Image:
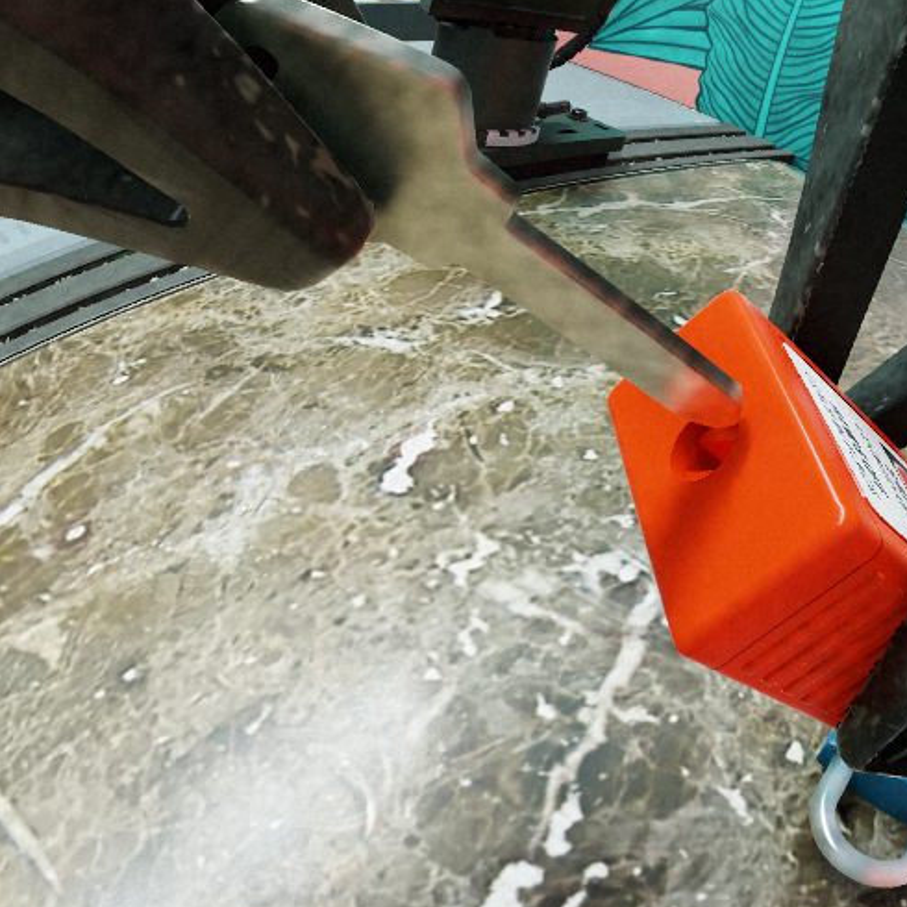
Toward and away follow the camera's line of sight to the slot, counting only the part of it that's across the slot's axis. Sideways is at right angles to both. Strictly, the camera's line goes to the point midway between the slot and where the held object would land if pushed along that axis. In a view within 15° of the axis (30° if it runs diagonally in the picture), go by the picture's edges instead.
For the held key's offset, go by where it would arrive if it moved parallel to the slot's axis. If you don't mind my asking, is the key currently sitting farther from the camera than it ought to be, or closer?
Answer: closer
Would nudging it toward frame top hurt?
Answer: Yes
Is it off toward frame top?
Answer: Yes
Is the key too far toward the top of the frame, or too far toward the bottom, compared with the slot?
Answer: Too far toward the top
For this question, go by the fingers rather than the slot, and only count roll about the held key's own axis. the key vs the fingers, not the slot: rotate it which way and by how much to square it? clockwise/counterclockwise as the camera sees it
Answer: clockwise, 6°
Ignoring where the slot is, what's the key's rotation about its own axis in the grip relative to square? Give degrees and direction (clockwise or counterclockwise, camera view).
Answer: 6° counterclockwise
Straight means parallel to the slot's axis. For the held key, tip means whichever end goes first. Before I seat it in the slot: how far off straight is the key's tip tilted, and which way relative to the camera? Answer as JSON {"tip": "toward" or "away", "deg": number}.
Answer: {"tip": "toward", "deg": 4}
